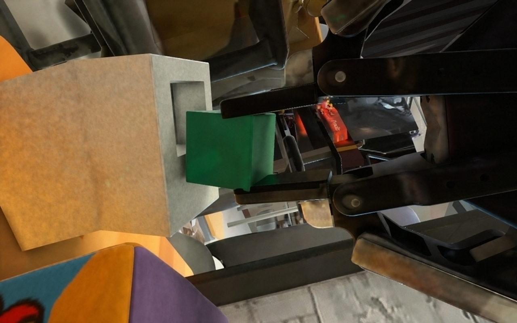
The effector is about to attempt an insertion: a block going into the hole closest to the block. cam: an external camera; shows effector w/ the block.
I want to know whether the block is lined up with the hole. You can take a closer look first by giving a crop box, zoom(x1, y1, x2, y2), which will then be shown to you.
zoom(90, 10, 310, 230)
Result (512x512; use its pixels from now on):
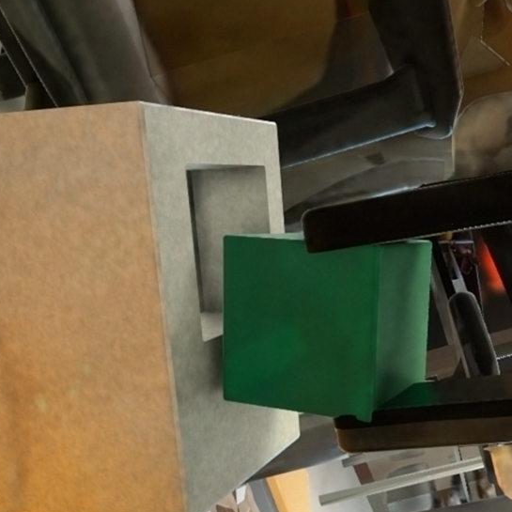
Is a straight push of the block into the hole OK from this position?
No. Swing the block's rear end 4 deg up in the image and 3 deg away from the camera, pivoting on its leading end. Turn it 3 deg counterclockwise, as seen from its rear end. Move the block 12 mm up in the image and 1 mm towards the camera. Then guide it straight in.
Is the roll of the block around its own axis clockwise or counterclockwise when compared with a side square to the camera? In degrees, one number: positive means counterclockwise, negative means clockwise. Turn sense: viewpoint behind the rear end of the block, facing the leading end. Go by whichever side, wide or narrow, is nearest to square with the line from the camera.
9
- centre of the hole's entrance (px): [236, 247]
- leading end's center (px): [263, 310]
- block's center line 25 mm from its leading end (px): [383, 322]
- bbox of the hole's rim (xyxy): [184, 162, 276, 342]
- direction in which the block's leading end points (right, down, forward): [-0.94, -0.10, 0.33]
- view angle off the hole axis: 61 deg
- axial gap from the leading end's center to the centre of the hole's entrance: 5 mm
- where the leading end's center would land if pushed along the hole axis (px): [241, 310]
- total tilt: 5 deg
